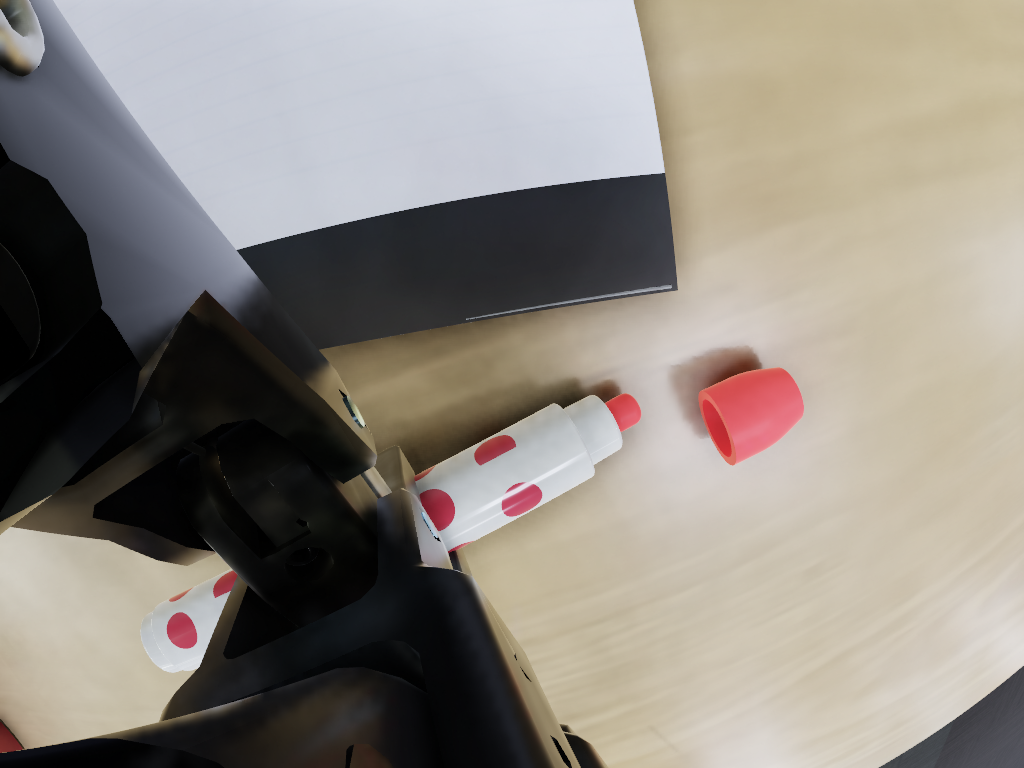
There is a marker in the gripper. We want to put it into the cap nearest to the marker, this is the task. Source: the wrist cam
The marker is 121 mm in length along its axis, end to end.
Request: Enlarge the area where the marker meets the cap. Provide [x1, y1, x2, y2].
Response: [460, 220, 900, 660]
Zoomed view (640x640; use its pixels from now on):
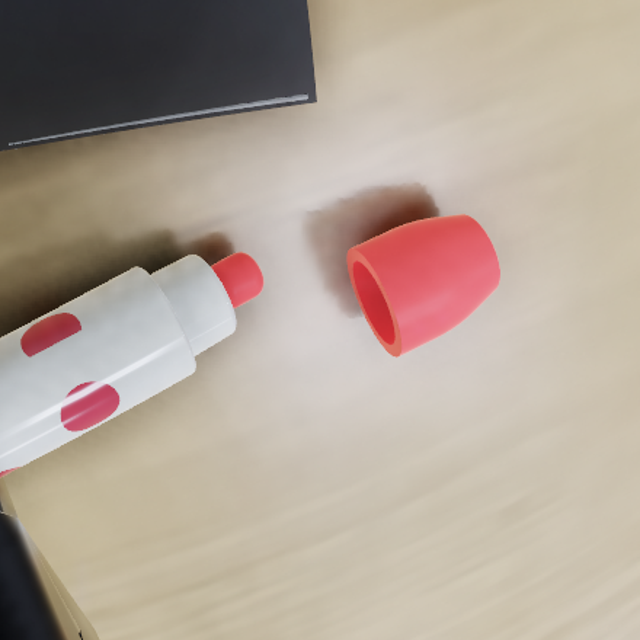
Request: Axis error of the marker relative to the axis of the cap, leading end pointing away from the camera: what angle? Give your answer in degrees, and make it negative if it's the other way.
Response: 10
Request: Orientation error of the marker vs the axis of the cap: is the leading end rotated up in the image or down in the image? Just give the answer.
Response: up
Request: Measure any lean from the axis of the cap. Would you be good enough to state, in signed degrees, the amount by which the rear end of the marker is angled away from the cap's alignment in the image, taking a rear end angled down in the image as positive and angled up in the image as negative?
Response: +6°
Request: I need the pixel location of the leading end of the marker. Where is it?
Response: x=255, y=268
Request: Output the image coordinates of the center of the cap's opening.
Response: x=373, y=303
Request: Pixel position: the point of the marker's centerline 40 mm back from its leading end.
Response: x=6, y=404
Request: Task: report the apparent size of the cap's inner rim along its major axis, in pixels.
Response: 91 px
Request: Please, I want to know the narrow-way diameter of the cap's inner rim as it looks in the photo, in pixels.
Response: 23 px
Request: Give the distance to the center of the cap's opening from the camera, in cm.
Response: 11.4 cm
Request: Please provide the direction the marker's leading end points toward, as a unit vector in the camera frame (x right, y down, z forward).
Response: [0.88, -0.46, 0.13]
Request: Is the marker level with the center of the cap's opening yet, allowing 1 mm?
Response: no
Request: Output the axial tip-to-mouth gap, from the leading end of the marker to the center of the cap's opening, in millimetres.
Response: 14 mm
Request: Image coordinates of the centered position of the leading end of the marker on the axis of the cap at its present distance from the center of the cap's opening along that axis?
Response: x=286, y=343
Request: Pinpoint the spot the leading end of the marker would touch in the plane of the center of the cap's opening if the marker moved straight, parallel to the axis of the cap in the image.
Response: x=342, y=229
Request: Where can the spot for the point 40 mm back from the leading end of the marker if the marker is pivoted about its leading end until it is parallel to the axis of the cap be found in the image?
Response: x=1, y=376
